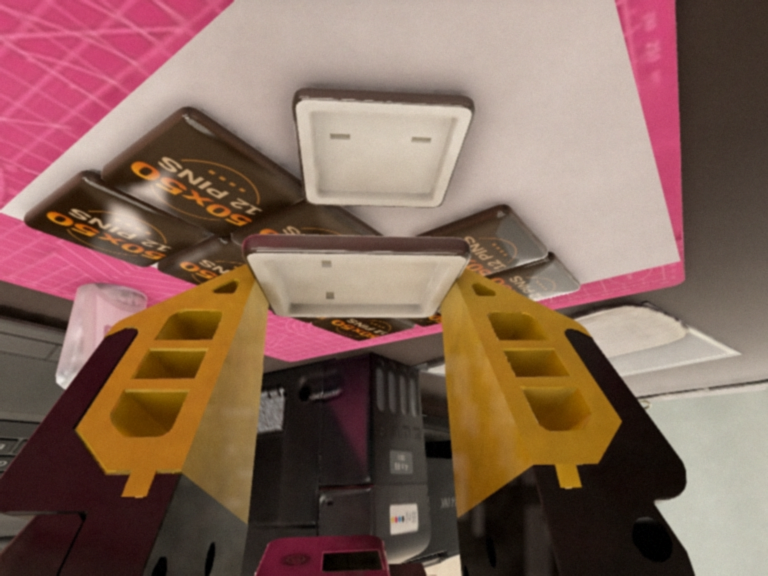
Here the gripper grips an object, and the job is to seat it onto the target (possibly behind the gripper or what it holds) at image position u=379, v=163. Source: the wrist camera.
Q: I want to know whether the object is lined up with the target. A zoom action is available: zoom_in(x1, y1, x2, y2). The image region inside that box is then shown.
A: zoom_in(170, 0, 630, 460)
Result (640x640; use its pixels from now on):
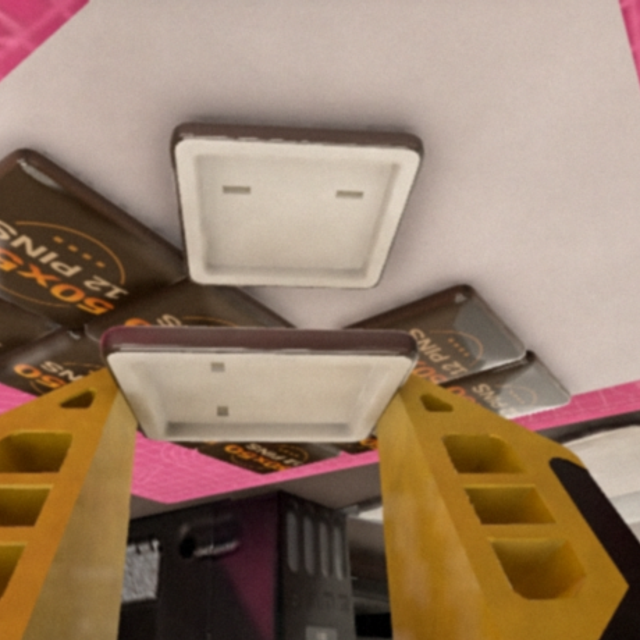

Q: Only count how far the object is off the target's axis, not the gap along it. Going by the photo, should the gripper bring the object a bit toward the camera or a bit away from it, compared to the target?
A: A bit away from the camera, 6.0 mm.

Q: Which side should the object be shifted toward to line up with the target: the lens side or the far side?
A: the far side

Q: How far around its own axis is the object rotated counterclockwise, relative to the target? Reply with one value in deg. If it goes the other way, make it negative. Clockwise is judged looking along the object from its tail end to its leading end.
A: 1

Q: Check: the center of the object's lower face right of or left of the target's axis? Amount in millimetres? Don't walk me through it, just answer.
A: left, 6.9 mm

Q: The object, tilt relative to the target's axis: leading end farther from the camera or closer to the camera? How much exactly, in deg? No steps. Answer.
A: closer, 4°

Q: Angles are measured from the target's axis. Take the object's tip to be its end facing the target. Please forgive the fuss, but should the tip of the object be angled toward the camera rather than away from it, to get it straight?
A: No

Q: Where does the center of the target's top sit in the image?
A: [291, 226]

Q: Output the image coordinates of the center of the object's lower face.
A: [259, 375]

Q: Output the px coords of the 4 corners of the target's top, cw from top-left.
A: [166, 133], [432, 147], [379, 292], [186, 286]

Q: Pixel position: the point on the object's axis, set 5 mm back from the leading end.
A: [259, 399]

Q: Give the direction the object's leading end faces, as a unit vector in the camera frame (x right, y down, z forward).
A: [-0.02, -0.94, 0.34]

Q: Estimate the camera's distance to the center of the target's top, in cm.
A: 15.0 cm

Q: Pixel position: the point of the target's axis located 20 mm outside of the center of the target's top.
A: [293, 302]

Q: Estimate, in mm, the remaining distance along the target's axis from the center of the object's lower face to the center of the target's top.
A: 40.0 mm

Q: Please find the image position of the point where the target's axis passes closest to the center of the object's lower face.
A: [295, 388]

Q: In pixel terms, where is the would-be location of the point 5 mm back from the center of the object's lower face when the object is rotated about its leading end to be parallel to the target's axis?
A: [259, 399]

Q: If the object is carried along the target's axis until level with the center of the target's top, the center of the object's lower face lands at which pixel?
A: [260, 209]
